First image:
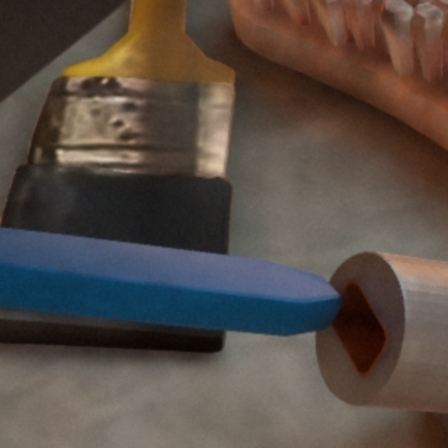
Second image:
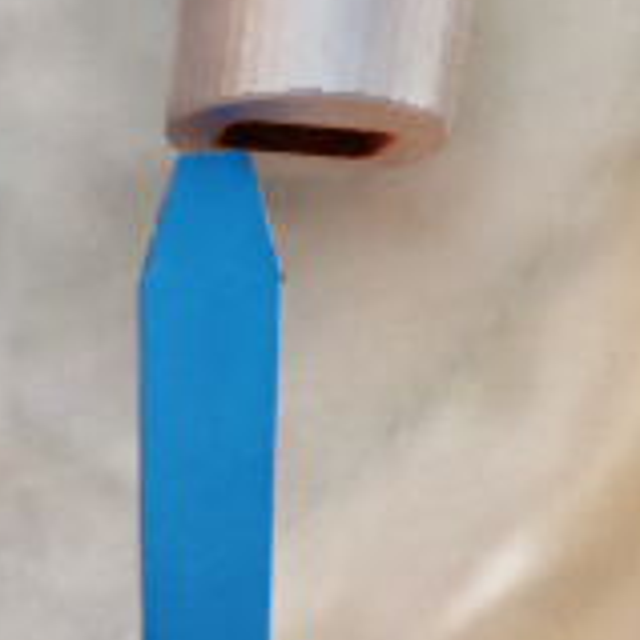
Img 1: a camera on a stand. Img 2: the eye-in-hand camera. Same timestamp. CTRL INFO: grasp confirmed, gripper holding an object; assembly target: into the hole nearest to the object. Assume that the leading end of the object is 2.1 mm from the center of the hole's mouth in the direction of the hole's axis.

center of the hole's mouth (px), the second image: [303, 140]
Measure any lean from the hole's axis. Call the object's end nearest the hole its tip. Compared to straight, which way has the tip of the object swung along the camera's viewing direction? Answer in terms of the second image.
Away from the camera
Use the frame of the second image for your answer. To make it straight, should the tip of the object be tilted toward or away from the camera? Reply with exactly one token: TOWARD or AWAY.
TOWARD
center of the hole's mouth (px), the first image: [358, 327]
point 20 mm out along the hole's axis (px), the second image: [277, 337]
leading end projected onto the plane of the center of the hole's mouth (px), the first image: [334, 304]
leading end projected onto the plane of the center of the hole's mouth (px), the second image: [212, 138]
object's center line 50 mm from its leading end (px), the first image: [114, 280]
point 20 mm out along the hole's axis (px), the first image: [271, 318]
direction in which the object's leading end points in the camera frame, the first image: [0.79, 0.07, 0.60]
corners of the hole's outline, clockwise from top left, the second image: [233, 119], [399, 133], [367, 159], [212, 146]
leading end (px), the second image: [209, 160]
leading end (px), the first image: [325, 303]
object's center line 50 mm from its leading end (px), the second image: [205, 619]
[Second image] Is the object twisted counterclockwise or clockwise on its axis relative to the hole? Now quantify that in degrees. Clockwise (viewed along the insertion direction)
counterclockwise, 7°
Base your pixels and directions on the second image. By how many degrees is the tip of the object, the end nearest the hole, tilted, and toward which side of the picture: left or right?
7° to the left
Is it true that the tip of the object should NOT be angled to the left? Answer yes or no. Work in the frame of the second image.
yes
